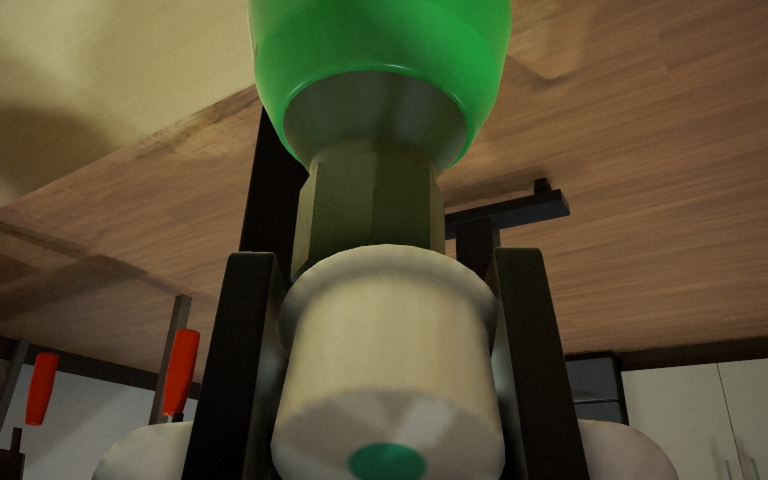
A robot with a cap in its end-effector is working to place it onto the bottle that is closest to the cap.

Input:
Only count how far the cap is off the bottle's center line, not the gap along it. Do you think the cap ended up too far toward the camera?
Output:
Yes

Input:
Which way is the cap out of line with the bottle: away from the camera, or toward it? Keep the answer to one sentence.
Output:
It is out of line toward the camera.

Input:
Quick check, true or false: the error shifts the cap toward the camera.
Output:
True

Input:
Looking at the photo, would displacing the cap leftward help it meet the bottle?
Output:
Yes

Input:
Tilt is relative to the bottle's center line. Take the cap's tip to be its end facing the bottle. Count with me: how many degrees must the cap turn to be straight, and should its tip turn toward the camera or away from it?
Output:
27 degrees, toward the camera.

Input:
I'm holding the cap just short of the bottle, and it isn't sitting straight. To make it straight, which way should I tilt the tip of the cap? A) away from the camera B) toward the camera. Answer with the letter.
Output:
B
